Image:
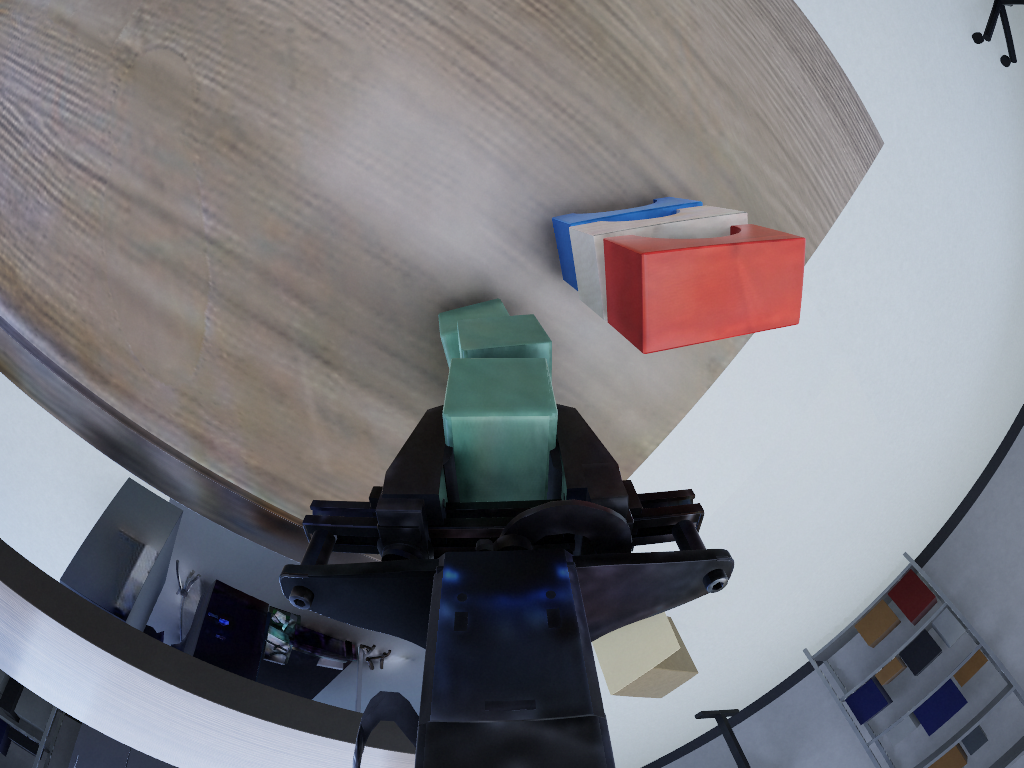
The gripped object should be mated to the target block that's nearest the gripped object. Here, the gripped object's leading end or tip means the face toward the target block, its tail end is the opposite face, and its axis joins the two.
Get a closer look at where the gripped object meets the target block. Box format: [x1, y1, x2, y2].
[350, 260, 630, 540]
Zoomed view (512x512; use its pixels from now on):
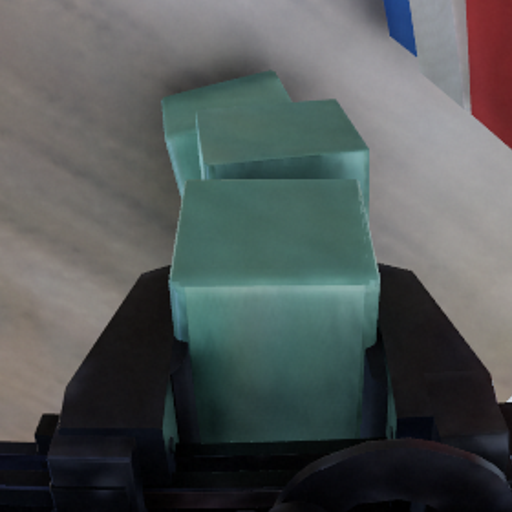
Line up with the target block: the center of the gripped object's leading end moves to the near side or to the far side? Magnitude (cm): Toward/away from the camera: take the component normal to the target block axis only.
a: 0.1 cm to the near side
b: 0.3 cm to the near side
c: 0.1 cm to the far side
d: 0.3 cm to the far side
c
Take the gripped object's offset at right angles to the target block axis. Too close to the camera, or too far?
Too close.
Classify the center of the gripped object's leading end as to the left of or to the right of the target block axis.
left
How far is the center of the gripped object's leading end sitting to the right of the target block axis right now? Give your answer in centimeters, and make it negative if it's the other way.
-0.4
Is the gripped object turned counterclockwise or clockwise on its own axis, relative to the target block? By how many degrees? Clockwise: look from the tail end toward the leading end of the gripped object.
clockwise, 1°
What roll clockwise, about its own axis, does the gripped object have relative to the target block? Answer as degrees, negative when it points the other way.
1
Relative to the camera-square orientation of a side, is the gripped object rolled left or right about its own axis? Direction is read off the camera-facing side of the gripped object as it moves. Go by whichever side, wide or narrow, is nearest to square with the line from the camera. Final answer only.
right
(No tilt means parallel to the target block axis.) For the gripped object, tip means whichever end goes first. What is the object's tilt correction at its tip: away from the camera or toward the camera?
The tip needs 4° away from the camera.
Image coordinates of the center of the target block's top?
(292, 302)
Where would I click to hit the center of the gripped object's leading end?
(274, 322)
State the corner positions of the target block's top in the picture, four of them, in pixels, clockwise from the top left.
(203, 164), (370, 150), (365, 413), (226, 430)
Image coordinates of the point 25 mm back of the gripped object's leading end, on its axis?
(279, 418)
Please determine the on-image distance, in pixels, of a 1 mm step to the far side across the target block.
4.4
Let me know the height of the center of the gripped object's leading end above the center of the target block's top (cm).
0.7 cm
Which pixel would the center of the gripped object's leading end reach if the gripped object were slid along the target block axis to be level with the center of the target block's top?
(269, 303)
